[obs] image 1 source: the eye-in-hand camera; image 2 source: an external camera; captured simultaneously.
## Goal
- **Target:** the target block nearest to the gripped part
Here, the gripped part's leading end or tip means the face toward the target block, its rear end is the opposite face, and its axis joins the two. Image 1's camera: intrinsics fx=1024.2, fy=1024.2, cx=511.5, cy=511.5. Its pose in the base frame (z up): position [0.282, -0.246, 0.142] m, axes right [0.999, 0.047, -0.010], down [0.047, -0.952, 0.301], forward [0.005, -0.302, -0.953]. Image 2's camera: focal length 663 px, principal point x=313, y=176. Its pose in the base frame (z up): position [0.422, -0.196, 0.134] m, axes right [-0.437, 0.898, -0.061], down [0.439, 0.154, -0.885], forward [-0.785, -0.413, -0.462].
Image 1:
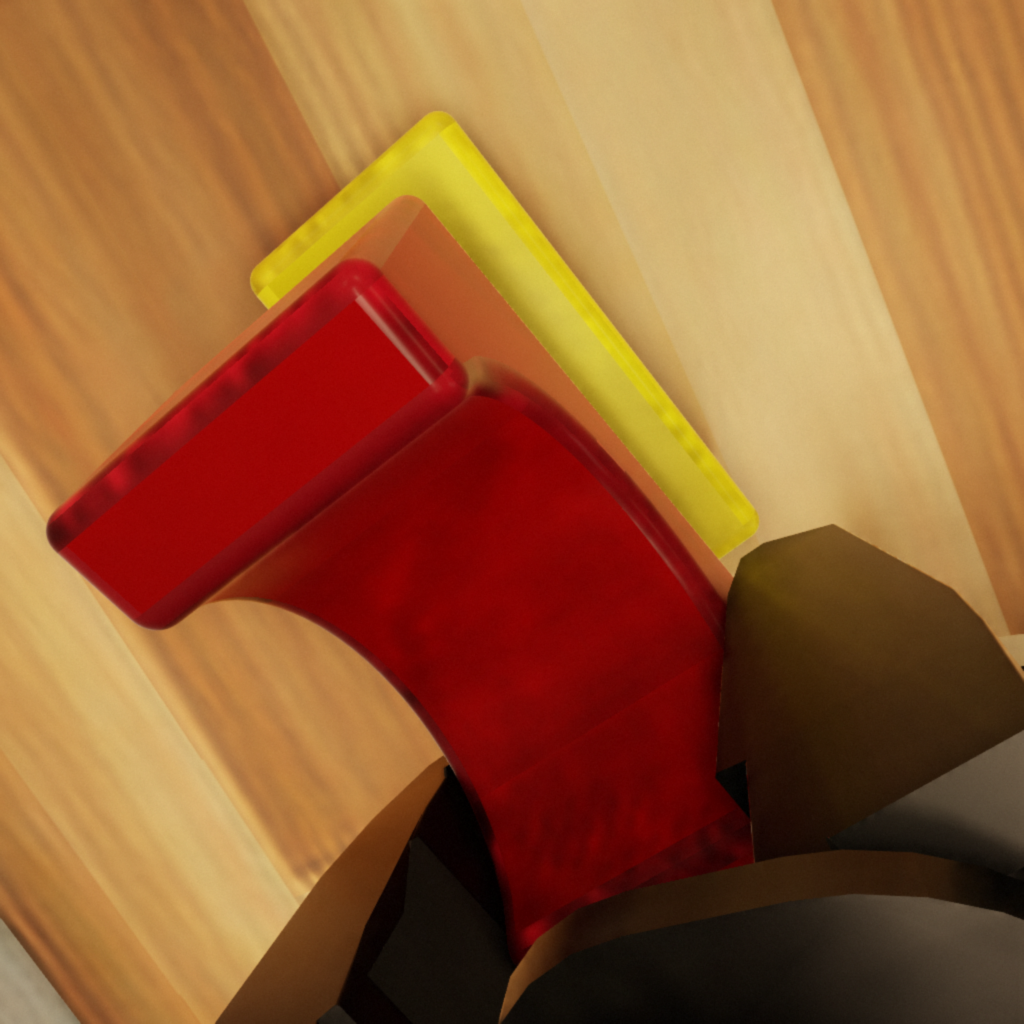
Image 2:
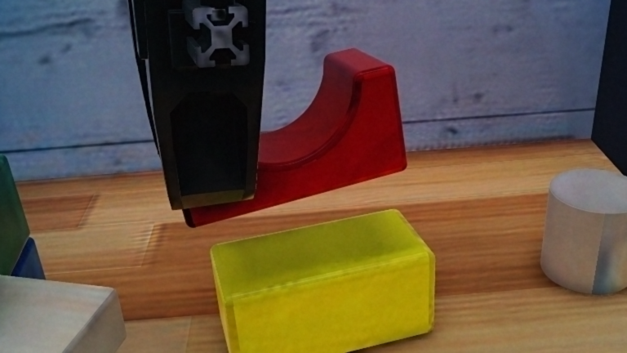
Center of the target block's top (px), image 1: x=512, y=409
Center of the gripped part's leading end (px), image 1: x=503, y=533
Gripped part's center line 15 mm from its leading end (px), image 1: x=495, y=614
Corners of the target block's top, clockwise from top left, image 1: x=239, y=279, x=438, y=103, x=767, y=530, x=575, y=668
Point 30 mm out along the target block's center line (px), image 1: x=509, y=482
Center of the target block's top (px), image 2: x=319, y=248
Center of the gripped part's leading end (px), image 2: x=289, y=181
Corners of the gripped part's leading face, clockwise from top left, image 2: x=179, y=190, x=371, y=139, x=410, y=171, x=188, y=232
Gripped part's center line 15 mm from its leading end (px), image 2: x=279, y=130
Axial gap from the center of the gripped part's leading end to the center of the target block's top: 20 mm
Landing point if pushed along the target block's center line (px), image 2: x=295, y=242
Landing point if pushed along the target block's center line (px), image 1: x=506, y=477
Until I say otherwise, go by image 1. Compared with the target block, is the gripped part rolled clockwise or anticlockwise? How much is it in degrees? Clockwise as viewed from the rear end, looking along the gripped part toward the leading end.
0°
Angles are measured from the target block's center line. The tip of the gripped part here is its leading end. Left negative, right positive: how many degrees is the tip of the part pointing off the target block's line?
2°
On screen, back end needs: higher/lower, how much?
Higher, 8°
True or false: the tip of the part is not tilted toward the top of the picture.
False
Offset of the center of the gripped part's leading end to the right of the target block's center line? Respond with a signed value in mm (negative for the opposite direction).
-1
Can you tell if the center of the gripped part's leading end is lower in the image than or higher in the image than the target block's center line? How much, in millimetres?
8 mm lower
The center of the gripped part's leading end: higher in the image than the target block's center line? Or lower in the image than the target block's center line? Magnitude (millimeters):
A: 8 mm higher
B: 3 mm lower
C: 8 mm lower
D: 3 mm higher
C
